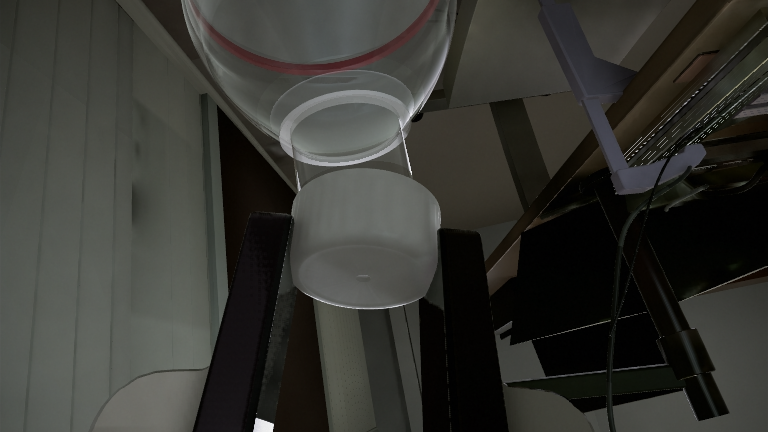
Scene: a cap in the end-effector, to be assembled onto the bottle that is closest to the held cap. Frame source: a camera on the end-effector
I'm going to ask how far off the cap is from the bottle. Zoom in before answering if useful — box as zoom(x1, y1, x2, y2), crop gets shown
zoom(160, 10, 500, 350)
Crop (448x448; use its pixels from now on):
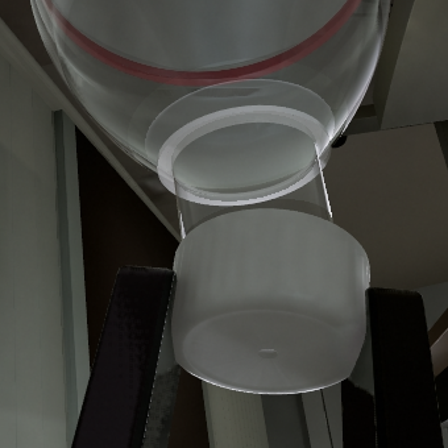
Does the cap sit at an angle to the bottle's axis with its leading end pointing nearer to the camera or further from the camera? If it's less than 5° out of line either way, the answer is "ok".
further
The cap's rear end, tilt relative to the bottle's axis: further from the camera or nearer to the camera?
nearer
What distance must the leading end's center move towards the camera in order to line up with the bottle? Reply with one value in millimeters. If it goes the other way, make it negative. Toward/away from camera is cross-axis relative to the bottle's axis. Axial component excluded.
-6.9
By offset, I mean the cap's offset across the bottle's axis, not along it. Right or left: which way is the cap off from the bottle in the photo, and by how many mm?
Right, 1.1 mm
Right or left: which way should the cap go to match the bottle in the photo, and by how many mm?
Left, 1.1 mm
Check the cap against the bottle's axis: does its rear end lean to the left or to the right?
left
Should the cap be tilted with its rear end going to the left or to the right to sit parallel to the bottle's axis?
right
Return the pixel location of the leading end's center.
(272, 273)
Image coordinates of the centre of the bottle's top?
(246, 166)
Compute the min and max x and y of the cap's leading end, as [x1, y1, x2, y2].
[174, 208, 369, 323]
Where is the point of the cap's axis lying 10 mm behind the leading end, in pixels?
(268, 334)
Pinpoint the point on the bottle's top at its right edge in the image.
(332, 151)
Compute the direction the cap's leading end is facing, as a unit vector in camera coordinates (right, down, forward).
[0.02, -0.81, 0.58]
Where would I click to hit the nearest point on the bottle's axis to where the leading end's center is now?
(267, 290)
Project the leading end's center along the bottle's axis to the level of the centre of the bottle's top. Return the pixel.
(248, 141)
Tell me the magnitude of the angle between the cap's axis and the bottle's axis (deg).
19°
